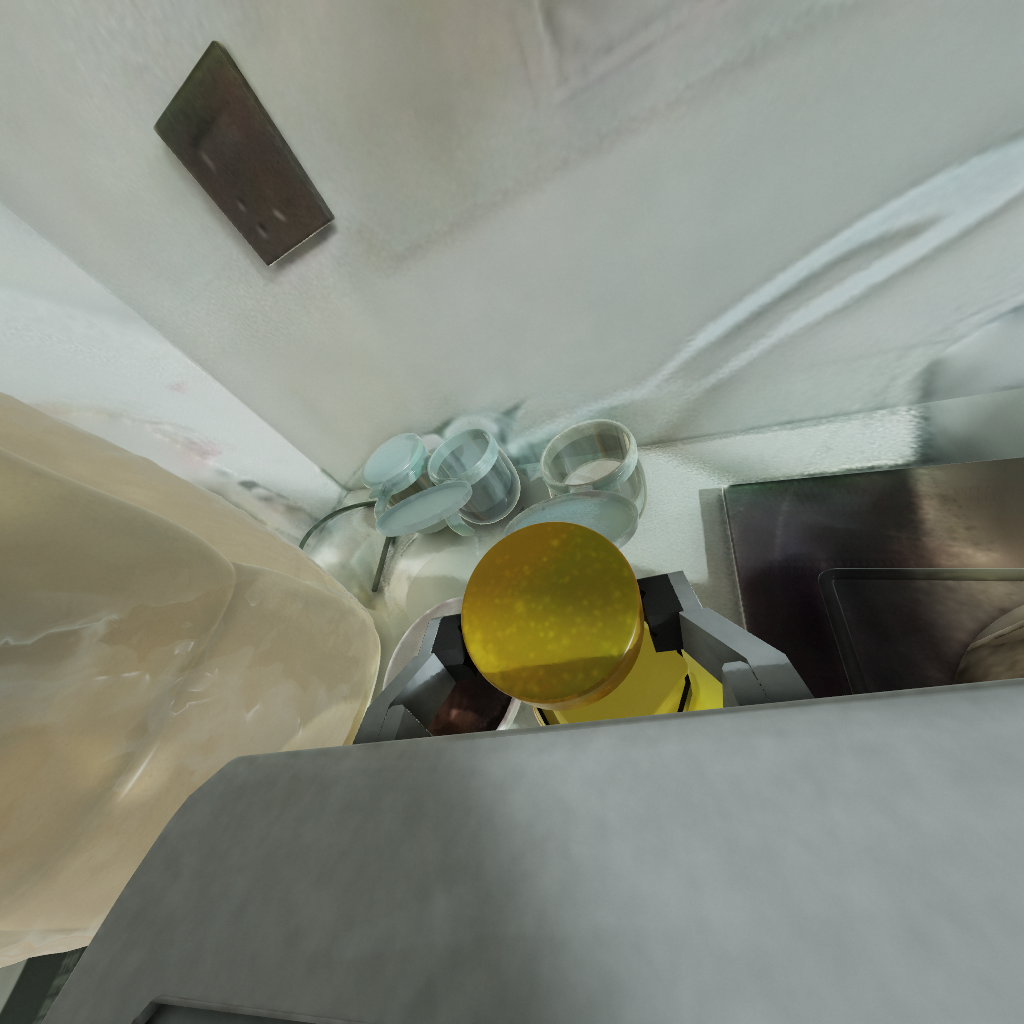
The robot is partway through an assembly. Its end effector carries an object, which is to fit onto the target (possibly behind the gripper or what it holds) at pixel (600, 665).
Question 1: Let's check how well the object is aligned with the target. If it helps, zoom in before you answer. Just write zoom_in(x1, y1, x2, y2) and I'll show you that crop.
zoom_in(410, 540, 800, 930)
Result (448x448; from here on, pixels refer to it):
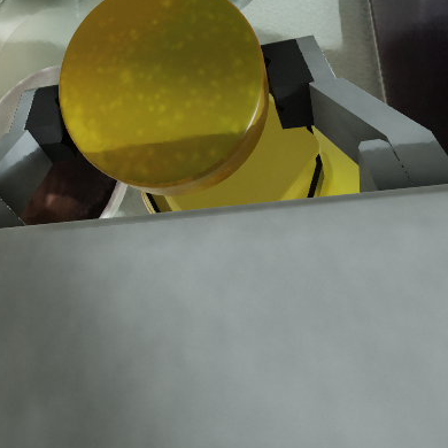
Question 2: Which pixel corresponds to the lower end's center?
(168, 87)
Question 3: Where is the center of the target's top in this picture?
(218, 144)
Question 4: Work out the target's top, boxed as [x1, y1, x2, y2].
[127, 53, 327, 268]
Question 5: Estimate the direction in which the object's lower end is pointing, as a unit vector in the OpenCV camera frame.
[0.34, 0.54, 0.77]
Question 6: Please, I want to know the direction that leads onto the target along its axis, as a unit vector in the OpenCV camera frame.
[0.41, 0.59, 0.70]
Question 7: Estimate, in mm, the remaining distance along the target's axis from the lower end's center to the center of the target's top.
7.5 mm
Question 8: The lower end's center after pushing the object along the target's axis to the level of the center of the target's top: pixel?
(175, 95)
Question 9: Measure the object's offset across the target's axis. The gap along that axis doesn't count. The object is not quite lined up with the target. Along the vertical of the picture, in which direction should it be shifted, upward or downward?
Downward
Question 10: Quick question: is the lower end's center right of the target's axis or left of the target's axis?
Left
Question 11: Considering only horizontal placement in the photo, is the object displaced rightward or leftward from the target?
It's displaced leftward.
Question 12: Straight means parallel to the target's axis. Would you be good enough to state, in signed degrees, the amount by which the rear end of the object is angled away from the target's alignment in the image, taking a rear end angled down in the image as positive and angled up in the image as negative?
+4°
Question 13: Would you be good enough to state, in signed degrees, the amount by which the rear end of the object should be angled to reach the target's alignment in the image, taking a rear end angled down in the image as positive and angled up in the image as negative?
-4°
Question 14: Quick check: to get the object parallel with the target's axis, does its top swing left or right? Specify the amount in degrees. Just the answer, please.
Left, 4 deg
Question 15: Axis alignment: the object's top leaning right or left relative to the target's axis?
Right
